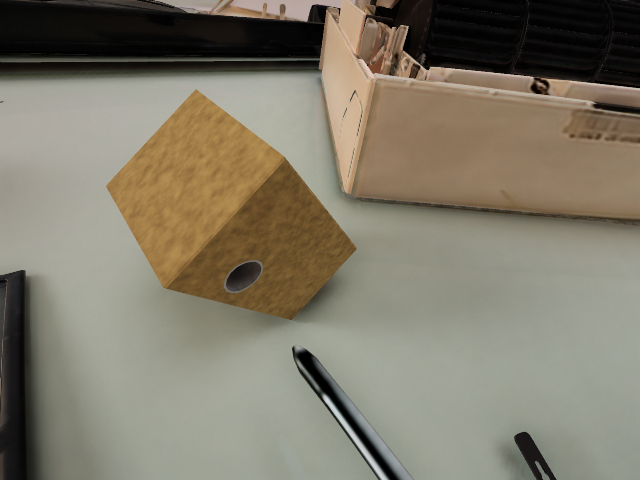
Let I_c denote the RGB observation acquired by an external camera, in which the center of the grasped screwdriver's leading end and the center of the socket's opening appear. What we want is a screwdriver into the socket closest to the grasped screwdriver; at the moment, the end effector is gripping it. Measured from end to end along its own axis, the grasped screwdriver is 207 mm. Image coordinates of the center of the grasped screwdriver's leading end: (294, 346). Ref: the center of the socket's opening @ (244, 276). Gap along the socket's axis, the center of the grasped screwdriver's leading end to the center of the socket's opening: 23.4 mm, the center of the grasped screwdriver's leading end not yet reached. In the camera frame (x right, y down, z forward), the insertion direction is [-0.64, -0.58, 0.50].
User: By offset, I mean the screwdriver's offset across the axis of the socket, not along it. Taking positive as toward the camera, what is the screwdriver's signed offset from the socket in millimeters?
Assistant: -3.1 mm
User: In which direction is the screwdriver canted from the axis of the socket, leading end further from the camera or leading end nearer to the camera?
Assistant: further
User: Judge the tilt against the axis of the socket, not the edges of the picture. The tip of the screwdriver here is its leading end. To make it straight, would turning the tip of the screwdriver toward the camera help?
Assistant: Yes
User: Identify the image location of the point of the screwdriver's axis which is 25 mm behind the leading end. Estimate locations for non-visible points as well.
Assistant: (363, 441)
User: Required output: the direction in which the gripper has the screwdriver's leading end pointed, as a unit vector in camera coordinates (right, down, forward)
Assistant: [-0.57, -0.47, 0.67]
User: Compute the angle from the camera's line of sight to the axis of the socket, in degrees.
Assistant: 55°
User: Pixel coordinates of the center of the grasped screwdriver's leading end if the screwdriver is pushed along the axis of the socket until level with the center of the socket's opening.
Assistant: (245, 283)
